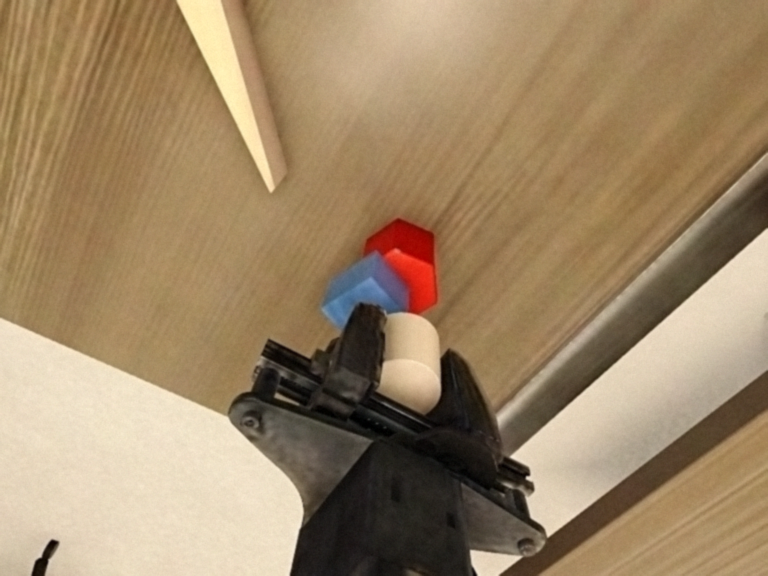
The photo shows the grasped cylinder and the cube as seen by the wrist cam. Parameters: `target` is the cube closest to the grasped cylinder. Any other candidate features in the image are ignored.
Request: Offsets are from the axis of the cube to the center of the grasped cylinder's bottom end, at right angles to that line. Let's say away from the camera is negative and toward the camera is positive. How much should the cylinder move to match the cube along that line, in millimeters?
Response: -8 mm
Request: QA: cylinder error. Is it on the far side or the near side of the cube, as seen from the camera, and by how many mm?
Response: Near side, 8 mm
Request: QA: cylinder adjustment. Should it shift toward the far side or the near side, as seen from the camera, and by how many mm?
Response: Far side, 8 mm
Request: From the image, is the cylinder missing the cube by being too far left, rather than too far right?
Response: No
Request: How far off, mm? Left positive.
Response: -18 mm
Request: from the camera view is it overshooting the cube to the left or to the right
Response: to the right
